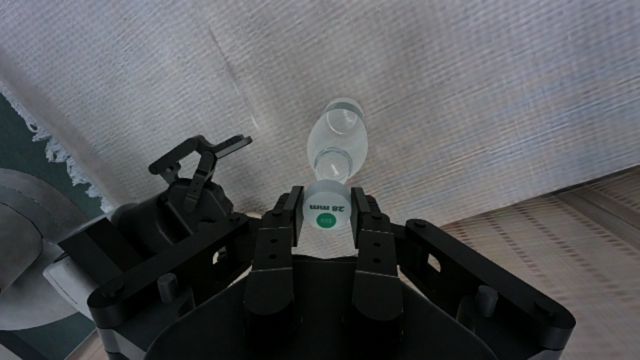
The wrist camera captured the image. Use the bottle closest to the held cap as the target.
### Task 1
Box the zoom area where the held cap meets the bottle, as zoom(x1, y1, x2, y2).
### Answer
zoom(290, 130, 410, 250)
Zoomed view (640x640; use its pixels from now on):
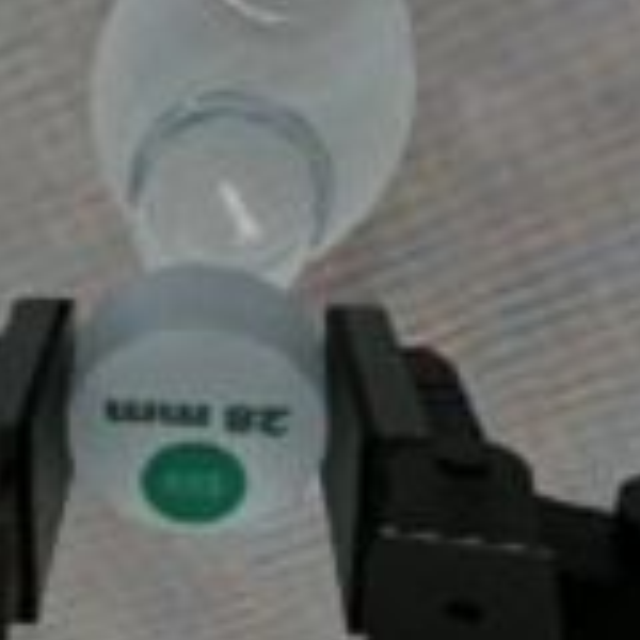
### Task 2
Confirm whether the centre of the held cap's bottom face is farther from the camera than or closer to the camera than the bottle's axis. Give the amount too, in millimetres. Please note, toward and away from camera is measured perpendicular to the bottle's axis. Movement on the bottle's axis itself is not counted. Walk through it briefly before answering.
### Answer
Leading end at (198, 369), bottle at (222, 230)
Gap along the axis ≈ 33.9 mm
Pushed straight on, it lands at (220, 261)
Its miss has a component of 30.6 px farther from the camera
Scale that way ≈ 6.34 px/mm
Offset = 30.6 / 6.34 = 4.8 mm
=> Farther, 4.8 mm
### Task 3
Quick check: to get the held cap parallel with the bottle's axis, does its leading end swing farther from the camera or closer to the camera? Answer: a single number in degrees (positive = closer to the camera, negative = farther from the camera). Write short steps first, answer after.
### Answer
If it were straight, the held cap would be seen about 28° from end-on
It's seen about 35° from end-on
Its tail end leans 35 - 28 = 7° farther from the camera, so its leading end points closer to the camera
=> -7
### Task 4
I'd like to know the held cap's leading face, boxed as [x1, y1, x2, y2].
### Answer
[72, 261, 324, 468]
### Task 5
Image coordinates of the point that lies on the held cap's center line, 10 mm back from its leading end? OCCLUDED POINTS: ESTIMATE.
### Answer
(197, 419)
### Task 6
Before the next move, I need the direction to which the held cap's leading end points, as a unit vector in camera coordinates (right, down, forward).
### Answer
[0.04, -0.51, 0.86]
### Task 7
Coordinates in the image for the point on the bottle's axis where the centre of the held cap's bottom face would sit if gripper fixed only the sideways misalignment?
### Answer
(199, 334)
